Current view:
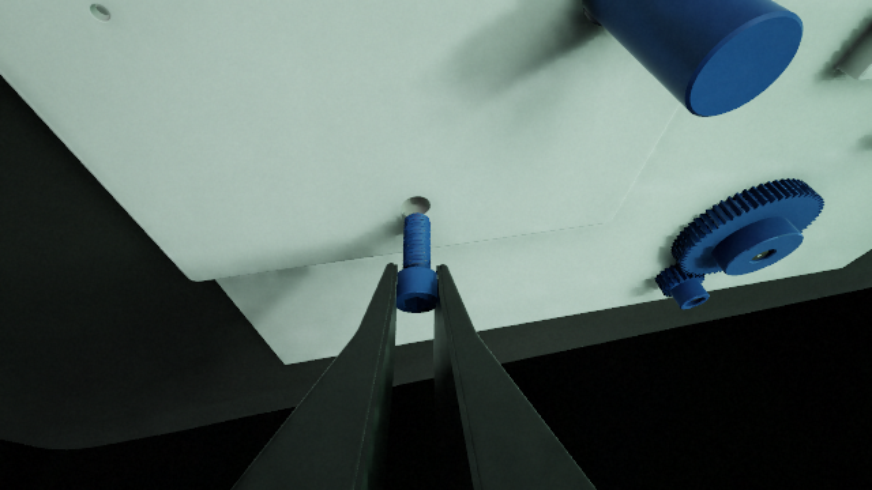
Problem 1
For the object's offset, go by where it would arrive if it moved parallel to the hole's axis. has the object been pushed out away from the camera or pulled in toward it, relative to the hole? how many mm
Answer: pushed out away from the camera, 3.4 mm
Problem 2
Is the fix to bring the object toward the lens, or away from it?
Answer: Toward the lens, 3.4 mm.
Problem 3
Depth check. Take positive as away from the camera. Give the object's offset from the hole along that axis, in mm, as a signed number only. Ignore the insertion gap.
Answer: +3.4
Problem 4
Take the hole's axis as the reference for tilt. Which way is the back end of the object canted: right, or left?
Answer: It's canted left.
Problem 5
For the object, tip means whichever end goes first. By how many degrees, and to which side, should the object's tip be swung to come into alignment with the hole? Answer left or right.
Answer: 9 degrees, left
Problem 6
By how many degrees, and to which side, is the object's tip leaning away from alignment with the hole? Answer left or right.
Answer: 9 degrees, right
